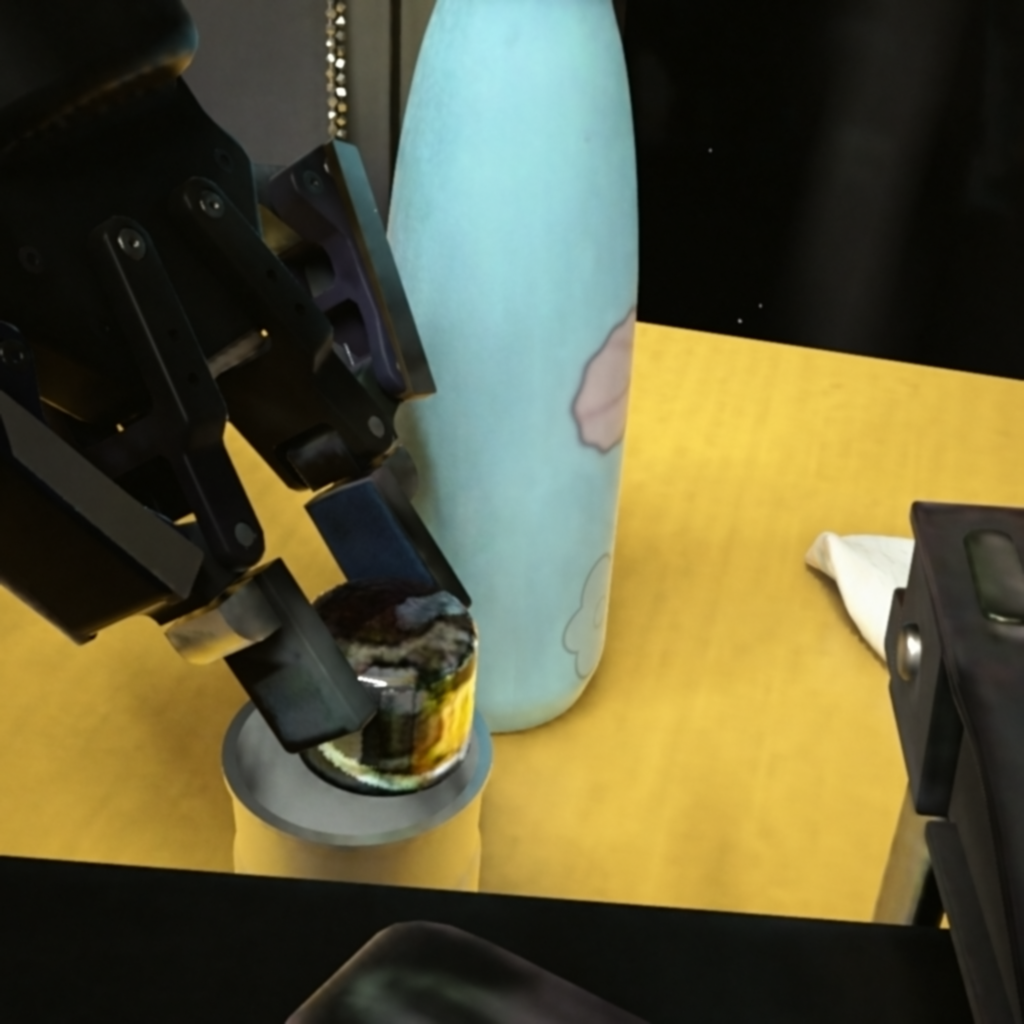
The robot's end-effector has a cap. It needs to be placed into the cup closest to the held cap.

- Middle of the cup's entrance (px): [358, 750]
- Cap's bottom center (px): [383, 738]
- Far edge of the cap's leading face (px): [382, 682]
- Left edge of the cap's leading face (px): [294, 739]
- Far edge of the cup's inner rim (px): [358, 673]
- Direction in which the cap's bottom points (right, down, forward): [-0.05, 0.83, 0.55]
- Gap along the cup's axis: 2.7 mm
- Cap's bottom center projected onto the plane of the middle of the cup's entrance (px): [383, 748]
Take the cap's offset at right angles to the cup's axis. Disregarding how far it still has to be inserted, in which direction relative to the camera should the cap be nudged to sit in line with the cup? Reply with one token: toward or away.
toward
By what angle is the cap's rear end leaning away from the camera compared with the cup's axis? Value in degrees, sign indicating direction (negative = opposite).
0.5
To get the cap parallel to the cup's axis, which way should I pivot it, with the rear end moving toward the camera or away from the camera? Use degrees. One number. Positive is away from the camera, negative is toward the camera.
-0.5
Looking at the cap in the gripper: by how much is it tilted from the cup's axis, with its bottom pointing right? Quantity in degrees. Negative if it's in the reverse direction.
-0.4
